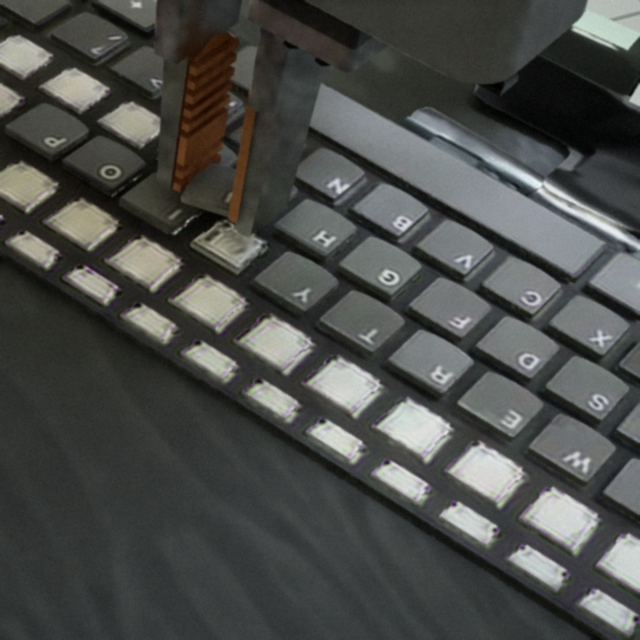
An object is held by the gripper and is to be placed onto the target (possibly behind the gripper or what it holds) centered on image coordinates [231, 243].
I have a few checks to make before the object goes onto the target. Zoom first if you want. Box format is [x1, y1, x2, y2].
[130, 130, 310, 310]
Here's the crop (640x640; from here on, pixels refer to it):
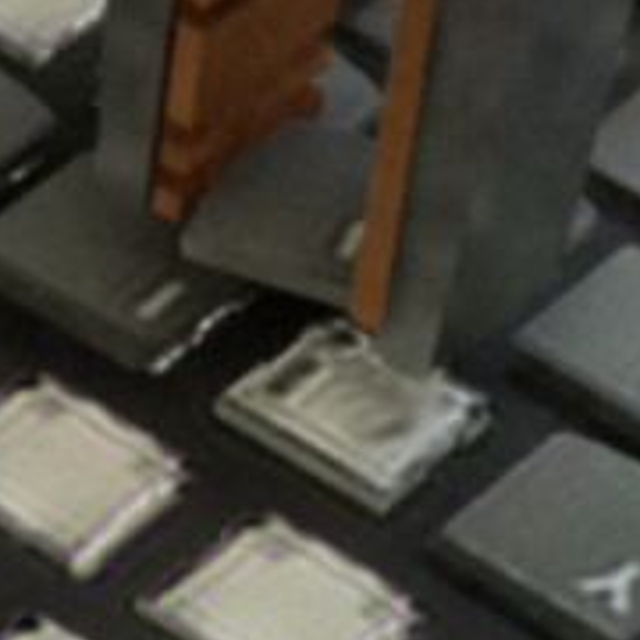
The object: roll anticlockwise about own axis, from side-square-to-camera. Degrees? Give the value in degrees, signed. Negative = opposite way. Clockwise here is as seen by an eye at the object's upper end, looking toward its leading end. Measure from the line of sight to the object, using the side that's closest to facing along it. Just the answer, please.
-13
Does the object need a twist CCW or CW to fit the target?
It needs an 18° twist CW.
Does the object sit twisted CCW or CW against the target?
It sits twisted 18° CCW.
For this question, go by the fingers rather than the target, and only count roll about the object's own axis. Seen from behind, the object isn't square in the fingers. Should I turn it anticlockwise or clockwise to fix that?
clockwise
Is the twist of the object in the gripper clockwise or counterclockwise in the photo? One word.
counterclockwise
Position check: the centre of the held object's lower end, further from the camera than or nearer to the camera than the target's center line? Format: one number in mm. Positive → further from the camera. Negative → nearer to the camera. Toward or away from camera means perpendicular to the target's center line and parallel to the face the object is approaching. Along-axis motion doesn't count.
+8
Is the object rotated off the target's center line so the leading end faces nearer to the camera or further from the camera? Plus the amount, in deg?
0°
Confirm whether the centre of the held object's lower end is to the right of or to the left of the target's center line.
Left
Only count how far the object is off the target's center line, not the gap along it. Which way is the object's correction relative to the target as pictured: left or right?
Right
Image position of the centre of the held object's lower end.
[325, 222]
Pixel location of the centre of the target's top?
[359, 402]
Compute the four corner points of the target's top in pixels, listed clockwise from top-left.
[215, 400], [336, 305], [501, 404], [383, 501]
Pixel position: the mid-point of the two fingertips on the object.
[328, 224]
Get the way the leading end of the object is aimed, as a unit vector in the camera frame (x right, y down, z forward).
[-0.15, 0.72, 0.68]
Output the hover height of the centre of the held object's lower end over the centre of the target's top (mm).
8 mm
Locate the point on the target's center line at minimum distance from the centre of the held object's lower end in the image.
[375, 313]
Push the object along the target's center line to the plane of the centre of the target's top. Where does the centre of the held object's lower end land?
[310, 311]
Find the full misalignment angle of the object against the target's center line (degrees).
1°
